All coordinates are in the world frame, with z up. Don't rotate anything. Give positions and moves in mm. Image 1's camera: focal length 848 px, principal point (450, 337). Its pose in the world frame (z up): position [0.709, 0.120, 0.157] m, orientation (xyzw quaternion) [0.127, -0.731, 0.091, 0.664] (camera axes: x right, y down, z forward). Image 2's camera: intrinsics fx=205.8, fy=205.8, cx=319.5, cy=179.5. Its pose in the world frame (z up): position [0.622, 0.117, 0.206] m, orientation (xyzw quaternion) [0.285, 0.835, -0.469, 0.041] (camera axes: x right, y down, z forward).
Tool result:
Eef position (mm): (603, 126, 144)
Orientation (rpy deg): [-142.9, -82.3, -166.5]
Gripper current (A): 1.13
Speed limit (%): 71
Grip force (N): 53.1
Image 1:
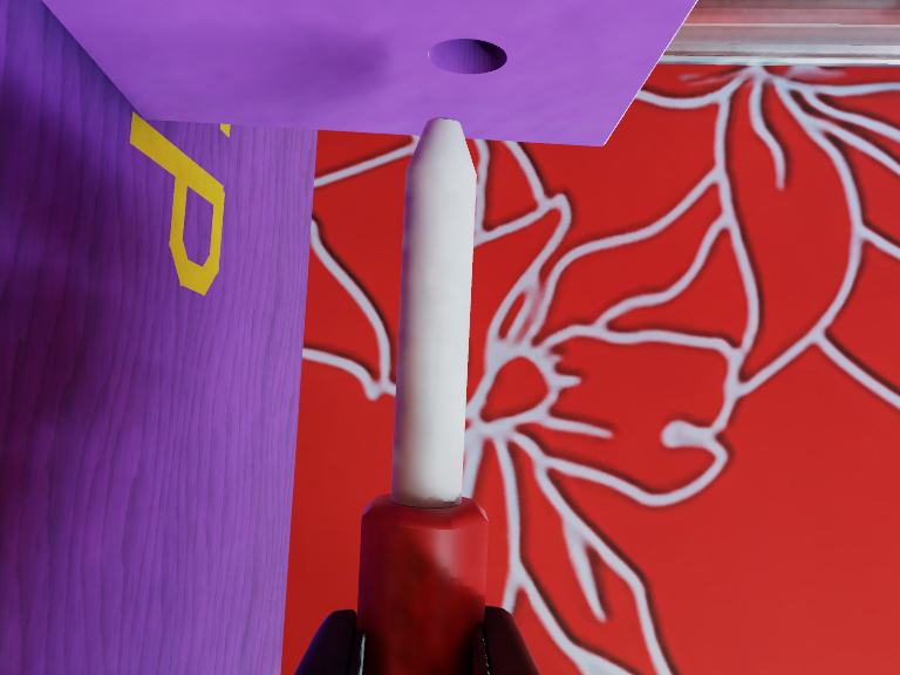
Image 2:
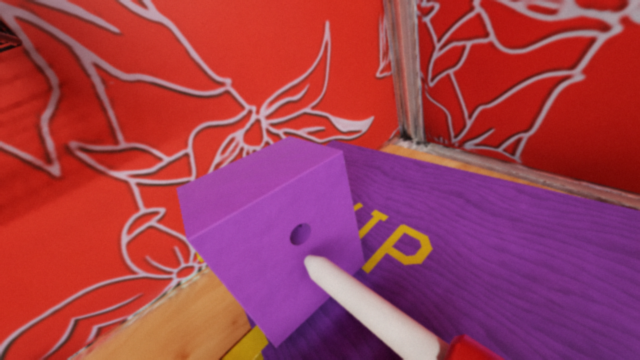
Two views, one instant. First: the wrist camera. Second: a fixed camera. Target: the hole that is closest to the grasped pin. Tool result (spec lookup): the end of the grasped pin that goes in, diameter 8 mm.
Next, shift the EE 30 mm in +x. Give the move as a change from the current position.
(30, 0, 0)
